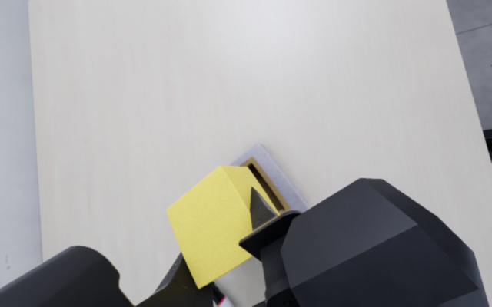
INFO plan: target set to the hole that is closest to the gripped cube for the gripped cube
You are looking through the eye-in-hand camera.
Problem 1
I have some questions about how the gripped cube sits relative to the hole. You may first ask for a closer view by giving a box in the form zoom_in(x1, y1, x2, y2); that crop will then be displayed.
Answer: zoom_in(170, 140, 310, 280)
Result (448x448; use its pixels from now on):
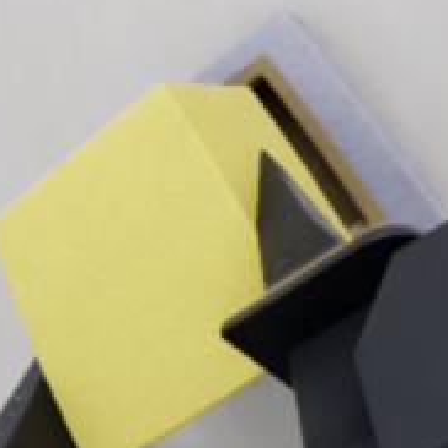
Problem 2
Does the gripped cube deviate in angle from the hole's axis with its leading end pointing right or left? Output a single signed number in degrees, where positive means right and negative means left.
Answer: +4
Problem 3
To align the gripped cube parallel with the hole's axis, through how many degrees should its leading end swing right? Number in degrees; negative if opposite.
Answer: -4
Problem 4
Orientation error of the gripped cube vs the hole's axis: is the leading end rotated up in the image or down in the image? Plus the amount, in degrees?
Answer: Down, 3 degrees
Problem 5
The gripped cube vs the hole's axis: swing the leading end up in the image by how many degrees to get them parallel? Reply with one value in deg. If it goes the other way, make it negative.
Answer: +3
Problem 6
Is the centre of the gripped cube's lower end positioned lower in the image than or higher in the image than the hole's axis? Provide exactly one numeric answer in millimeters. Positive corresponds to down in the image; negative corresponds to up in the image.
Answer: +2.8
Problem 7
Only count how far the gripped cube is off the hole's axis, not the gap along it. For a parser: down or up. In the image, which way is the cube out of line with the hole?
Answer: down
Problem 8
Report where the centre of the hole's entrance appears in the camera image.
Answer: (243, 198)
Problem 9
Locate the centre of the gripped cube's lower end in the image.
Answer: (227, 218)
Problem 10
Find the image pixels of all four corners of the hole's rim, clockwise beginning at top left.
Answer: (128, 174), (262, 72), (374, 226), (224, 324)
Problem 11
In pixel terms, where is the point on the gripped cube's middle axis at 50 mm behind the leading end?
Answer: (149, 265)
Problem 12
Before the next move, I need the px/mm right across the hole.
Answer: 2.8
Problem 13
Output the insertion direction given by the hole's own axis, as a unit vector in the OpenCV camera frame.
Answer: [0.26, 0.04, 0.96]
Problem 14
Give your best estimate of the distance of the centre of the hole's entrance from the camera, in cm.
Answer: 19.2 cm
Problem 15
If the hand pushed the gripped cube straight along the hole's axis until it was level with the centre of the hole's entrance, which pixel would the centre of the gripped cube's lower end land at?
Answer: (239, 206)
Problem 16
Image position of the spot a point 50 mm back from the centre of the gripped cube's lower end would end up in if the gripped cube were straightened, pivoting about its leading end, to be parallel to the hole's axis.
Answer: (162, 279)
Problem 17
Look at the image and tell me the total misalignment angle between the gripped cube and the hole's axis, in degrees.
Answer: 5 degrees
